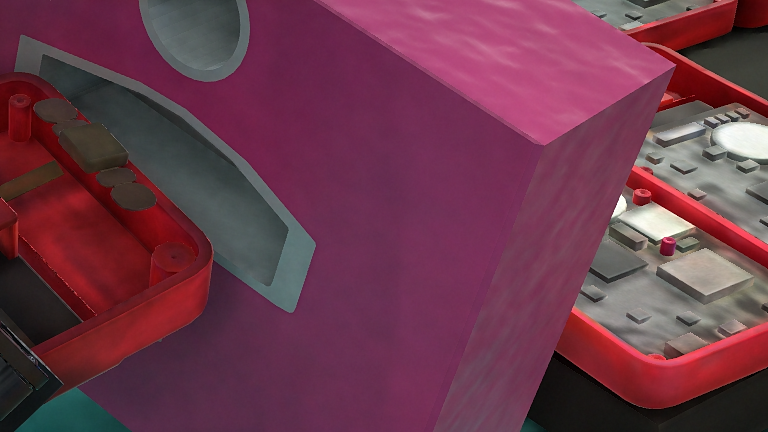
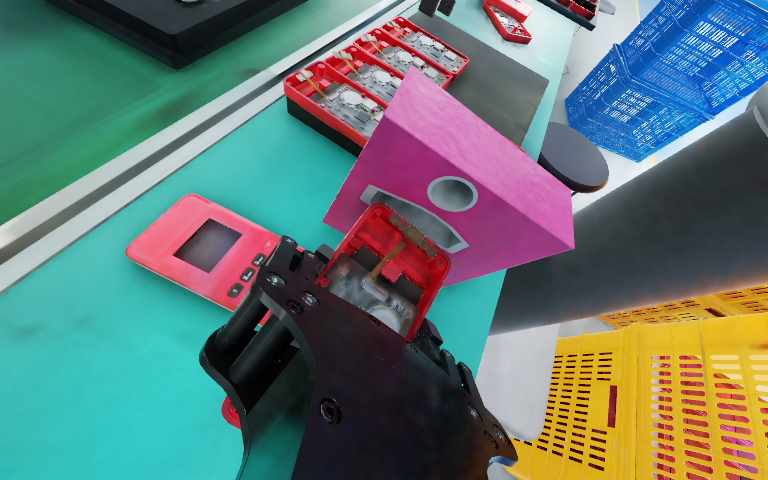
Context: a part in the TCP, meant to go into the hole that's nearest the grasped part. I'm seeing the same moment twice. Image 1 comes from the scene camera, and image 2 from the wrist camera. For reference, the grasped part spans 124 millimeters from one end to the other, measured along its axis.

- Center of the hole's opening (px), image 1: (157, 155)
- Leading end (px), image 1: (124, 172)
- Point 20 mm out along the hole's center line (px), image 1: (82, 191)
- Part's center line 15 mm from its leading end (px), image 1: (56, 203)
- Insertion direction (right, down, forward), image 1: [0.59, -0.35, 0.73]
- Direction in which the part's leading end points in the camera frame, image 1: [0.74, -0.39, 0.55]
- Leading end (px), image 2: (414, 231)
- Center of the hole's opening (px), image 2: (418, 220)
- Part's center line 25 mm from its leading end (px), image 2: (393, 264)
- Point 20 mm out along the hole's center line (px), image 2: (409, 246)
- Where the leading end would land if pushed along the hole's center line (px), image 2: (417, 220)
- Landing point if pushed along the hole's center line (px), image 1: (156, 156)

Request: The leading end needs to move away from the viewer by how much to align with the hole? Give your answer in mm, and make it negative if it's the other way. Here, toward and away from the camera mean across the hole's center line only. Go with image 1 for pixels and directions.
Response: -0.4

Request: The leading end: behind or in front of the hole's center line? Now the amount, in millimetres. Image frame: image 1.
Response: 0.4 mm behind

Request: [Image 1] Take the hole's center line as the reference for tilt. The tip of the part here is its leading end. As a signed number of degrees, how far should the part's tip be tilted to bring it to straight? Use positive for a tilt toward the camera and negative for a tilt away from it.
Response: -14°

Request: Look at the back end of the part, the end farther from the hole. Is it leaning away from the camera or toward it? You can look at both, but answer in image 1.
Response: Away

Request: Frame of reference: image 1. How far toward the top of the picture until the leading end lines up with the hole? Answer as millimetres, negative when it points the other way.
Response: +0.2

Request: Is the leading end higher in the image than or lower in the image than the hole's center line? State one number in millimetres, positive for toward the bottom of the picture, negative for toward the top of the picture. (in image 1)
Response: +0.2
